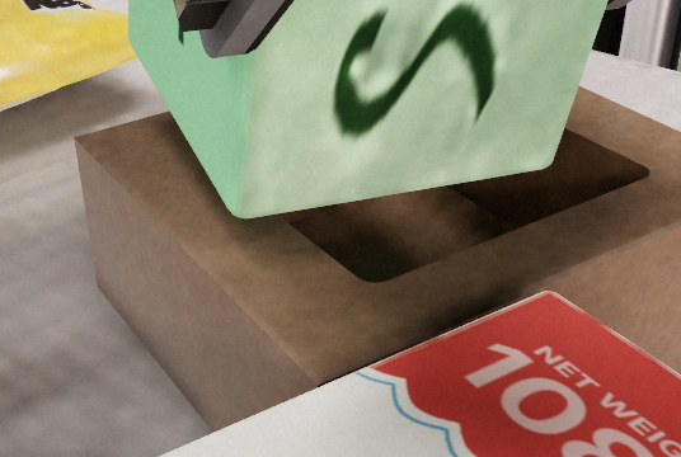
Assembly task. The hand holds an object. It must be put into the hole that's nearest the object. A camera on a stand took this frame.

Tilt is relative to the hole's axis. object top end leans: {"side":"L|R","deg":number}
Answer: {"side":"R","deg":8}
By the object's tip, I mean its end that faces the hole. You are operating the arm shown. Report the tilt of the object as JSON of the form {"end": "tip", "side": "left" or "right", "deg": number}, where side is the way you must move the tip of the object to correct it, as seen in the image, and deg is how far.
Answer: {"end": "tip", "side": "right", "deg": 8}
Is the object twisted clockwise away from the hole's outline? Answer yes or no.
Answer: Yes
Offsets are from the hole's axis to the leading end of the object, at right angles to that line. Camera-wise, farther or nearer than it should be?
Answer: Farther
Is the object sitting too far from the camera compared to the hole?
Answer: Yes
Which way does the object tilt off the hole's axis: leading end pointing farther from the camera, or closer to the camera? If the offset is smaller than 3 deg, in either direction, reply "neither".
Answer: farther
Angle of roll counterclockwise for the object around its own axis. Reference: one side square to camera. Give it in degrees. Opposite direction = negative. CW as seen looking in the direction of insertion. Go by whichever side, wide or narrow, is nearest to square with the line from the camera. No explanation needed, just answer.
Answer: 29
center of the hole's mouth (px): [407, 154]
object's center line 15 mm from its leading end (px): [338, 42]
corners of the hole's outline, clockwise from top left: [181, 138], [438, 63], [657, 173], [362, 290]
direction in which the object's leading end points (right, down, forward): [-0.10, 0.77, 0.63]
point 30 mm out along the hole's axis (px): [413, 21]
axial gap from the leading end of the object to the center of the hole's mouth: 8.6 mm
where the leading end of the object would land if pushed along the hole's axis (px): [329, 138]
